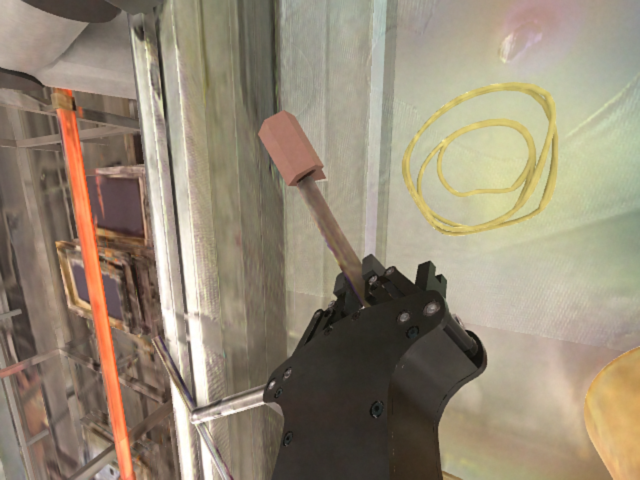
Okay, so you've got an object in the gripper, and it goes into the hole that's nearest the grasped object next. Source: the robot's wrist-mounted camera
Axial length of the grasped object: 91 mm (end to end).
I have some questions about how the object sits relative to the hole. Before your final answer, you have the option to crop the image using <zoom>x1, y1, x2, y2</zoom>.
<zoom>250, 150, 350, 250</zoom>
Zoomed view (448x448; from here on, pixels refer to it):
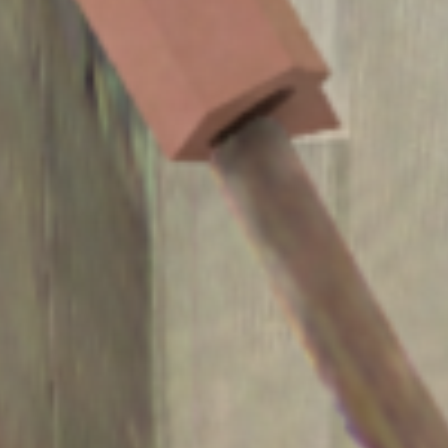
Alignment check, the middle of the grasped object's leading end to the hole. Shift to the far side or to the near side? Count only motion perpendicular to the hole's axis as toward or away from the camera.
near side
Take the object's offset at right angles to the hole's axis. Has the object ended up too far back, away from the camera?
Yes
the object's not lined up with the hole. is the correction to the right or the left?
to the right
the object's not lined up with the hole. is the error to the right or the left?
to the left
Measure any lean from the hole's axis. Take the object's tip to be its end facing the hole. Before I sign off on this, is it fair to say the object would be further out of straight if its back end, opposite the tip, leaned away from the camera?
No
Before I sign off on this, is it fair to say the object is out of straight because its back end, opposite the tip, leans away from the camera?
No
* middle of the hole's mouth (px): (250, 117)
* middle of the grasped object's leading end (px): (239, 138)
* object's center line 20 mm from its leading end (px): (304, 252)
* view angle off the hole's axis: 73.6 deg
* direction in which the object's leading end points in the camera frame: [-0.48, -0.85, 0.22]
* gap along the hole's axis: 0.6 mm
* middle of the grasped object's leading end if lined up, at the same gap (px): (253, 121)
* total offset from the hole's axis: 5.1 mm
